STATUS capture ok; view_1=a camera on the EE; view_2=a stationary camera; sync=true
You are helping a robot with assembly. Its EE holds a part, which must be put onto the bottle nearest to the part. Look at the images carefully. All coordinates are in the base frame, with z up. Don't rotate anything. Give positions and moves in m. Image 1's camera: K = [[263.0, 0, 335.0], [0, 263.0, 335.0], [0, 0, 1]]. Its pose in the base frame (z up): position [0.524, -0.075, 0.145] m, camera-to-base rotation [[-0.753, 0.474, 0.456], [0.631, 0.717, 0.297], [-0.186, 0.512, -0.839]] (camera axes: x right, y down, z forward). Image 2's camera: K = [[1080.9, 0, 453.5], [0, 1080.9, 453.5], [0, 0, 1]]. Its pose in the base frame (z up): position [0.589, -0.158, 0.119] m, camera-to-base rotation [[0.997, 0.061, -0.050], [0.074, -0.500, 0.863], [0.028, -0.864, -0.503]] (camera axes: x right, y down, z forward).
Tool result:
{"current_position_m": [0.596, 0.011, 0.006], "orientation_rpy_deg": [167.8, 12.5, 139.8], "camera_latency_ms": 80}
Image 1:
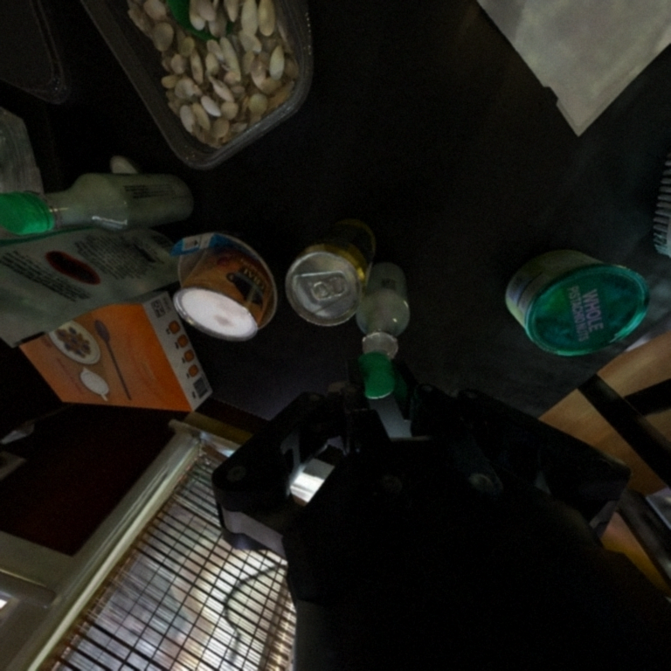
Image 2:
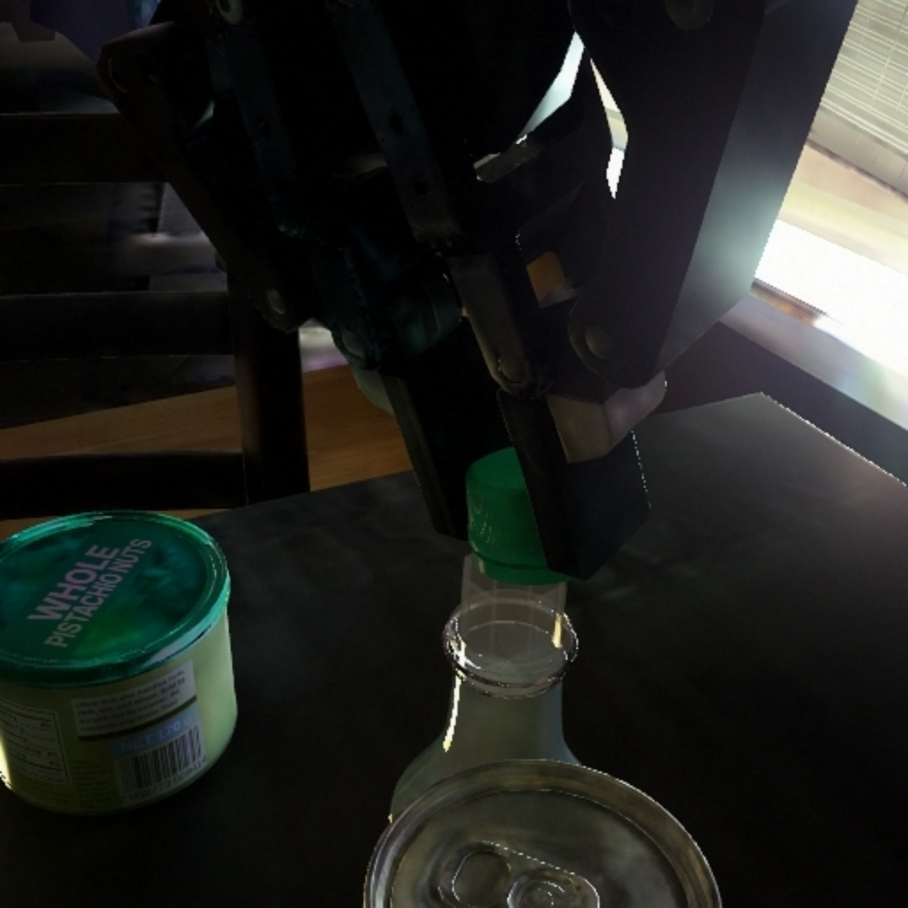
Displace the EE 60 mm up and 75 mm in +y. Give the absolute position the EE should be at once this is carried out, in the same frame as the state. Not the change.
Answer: [0.596, 0.086, 0.066]
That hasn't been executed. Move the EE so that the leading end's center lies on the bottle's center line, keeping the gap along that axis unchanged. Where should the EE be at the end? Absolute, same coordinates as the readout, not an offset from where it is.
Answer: [0.591, 0.011, 0.006]
